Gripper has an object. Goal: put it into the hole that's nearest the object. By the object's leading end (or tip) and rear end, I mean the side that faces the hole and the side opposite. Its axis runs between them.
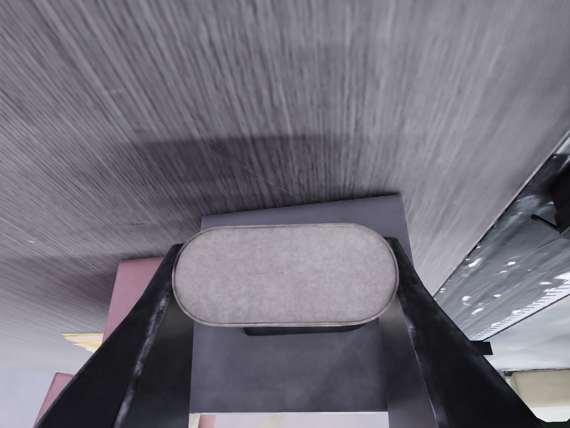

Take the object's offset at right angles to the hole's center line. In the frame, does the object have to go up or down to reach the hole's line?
It has to go up in the frame.

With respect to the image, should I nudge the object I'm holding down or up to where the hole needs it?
up

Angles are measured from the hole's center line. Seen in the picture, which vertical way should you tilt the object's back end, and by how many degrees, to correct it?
Up, 12.2°

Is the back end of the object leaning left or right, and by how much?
Right, 9.1°

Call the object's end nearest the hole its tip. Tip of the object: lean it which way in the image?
Right
